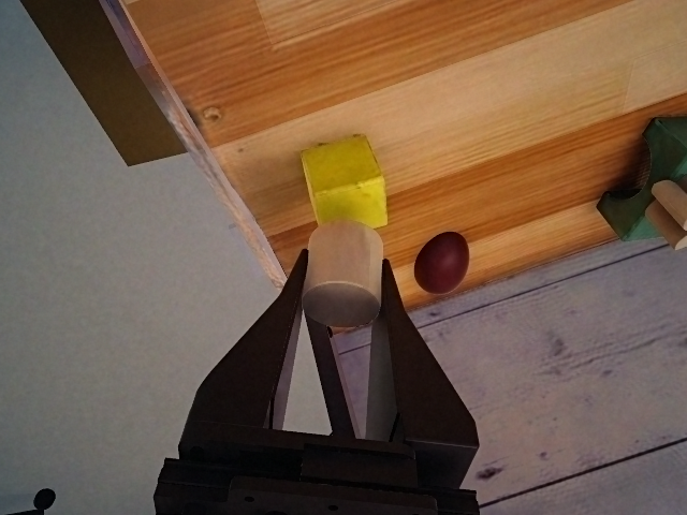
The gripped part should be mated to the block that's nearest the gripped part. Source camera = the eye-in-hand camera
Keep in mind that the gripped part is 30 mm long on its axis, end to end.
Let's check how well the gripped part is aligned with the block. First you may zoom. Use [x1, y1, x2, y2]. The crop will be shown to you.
[270, 160, 490, 380]
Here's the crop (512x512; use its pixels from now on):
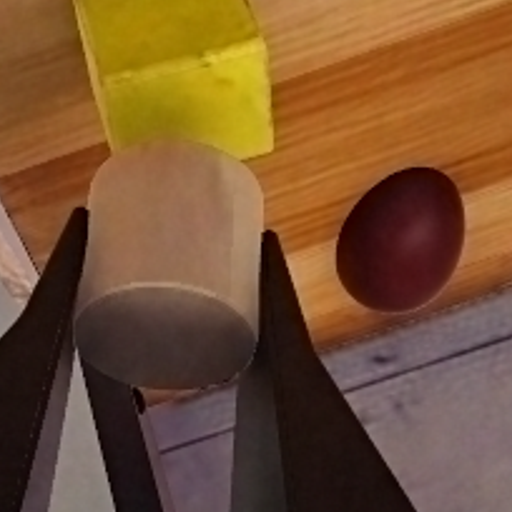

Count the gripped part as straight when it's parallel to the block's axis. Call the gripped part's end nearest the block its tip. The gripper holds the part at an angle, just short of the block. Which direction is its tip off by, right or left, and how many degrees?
Right, 17 degrees

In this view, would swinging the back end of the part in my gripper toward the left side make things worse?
Yes

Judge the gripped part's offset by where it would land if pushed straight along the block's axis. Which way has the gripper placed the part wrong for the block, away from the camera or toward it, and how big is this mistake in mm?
Toward the camera, 1.7 mm.
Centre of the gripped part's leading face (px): (176, 195)
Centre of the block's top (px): (192, 121)
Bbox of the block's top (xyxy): [99, 43, 276, 193]
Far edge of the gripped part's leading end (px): (194, 249)
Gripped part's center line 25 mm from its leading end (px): (166, 316)
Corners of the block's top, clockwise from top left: (99, 87), (266, 43), (276, 152), (125, 193)
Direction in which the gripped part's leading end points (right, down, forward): [0.07, -0.76, 0.64]
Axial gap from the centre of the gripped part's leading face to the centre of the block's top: 16.4 mm
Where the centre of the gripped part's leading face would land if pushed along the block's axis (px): (154, 128)
